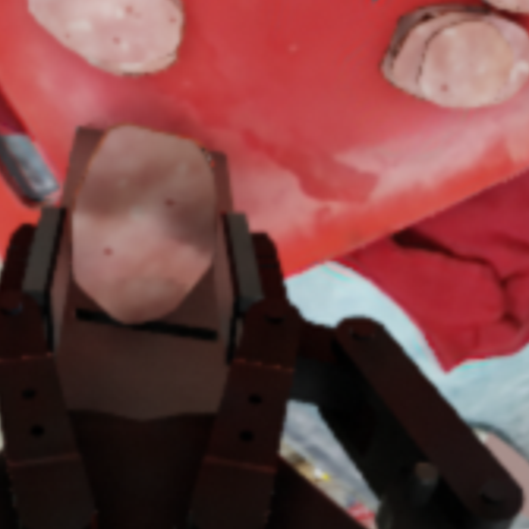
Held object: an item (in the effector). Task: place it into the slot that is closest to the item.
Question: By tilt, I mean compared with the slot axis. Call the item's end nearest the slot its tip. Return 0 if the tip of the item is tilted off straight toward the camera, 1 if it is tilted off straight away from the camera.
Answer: 1
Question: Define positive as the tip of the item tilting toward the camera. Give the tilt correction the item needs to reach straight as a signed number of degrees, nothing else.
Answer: 2.7
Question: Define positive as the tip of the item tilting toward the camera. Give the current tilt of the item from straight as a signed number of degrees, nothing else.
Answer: -2.7
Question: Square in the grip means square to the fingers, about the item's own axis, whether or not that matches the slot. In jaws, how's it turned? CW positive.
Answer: -19.4°
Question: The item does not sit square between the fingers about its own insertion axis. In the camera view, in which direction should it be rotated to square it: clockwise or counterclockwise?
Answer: Clockwise
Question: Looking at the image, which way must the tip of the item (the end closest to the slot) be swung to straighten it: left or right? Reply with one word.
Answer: left
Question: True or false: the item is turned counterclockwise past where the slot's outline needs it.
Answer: True
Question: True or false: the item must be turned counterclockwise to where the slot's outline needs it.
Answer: False
